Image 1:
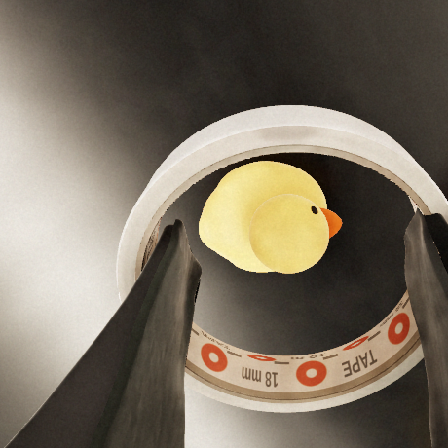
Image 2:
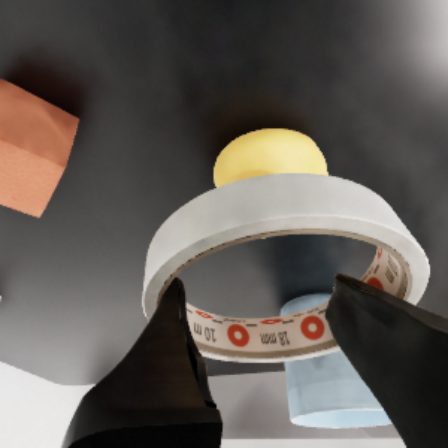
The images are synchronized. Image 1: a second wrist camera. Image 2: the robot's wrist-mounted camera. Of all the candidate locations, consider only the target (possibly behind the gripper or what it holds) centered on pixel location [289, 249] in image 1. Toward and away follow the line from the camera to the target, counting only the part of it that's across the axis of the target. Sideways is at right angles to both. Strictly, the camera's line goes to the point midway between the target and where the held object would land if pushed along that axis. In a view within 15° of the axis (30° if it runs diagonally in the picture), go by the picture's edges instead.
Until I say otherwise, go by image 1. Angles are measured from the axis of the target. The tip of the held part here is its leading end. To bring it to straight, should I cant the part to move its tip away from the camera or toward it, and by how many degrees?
Tip away from the camera, 6°
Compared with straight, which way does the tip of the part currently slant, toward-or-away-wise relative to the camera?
Toward the camera
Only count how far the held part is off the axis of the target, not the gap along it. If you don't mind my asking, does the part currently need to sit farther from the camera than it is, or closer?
farther
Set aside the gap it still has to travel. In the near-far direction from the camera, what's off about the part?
It's too near the camera.
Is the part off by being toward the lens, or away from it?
Toward the lens, 4.3 mm.
